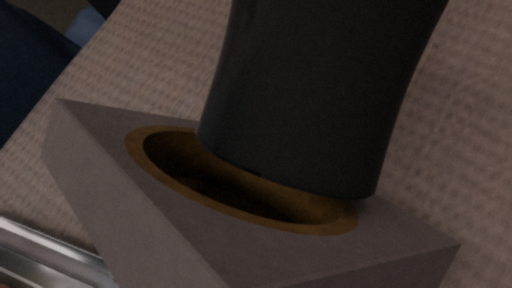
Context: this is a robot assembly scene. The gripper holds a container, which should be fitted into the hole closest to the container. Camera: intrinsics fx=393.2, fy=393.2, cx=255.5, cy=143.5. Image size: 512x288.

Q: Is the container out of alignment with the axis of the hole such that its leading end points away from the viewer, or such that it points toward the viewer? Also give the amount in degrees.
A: toward, 2°
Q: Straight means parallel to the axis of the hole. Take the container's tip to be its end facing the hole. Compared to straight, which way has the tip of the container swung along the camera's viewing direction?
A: Toward the camera
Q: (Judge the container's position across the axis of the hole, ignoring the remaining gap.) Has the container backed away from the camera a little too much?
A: Yes
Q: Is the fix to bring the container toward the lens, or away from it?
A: Toward the lens, 18.8 mm.
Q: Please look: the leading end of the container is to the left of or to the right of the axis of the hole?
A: right
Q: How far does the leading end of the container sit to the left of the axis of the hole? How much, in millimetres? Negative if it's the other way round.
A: -13.7
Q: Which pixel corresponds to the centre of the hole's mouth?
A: (245, 170)
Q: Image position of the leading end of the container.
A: (283, 162)
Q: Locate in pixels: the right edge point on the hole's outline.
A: (342, 207)
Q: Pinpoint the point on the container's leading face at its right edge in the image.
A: (370, 191)
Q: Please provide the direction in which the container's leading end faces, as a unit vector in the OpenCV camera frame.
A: [-0.30, 0.94, 0.18]
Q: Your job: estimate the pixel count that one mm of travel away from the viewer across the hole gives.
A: 0.7
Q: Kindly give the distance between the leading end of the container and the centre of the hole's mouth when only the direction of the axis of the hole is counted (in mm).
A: 4.0 mm
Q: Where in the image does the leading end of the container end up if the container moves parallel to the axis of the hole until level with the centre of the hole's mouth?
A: (280, 170)
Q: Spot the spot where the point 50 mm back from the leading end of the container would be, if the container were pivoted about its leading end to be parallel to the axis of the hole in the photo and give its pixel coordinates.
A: (325, 53)
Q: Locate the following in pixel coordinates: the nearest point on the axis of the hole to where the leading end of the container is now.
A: (248, 161)
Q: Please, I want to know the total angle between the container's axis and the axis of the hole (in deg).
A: 3°
